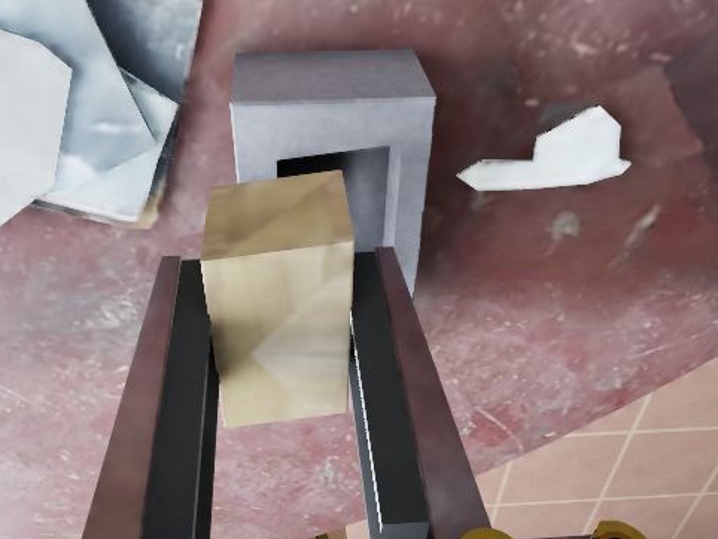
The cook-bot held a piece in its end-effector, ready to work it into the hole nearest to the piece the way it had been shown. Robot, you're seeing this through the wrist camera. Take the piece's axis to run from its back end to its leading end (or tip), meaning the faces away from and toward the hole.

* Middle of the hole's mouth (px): [337, 237]
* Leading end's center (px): [279, 266]
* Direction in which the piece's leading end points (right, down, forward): [-0.07, -0.63, 0.78]
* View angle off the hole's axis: 35 degrees
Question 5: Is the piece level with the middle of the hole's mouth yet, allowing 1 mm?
No
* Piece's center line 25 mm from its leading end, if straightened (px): [281, 334]
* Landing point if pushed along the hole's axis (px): [279, 231]
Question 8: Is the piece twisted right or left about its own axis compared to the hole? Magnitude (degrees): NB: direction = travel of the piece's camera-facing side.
0 degrees
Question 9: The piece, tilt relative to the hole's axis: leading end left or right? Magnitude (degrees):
0 degrees
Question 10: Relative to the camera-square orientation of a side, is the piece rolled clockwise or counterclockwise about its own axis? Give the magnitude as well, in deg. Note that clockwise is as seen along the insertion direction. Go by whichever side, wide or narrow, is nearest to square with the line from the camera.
Counterclockwise, 1 degree
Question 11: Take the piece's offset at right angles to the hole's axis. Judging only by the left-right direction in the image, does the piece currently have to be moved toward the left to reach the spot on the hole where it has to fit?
No
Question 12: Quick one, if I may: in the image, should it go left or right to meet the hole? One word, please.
right
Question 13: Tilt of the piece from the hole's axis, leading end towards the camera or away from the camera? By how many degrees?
0 degrees
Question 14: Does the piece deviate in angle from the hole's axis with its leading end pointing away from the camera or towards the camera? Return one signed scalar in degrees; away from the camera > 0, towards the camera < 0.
0
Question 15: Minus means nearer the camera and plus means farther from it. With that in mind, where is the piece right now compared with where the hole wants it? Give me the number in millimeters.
-3.6 mm
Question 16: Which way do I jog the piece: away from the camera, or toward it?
away
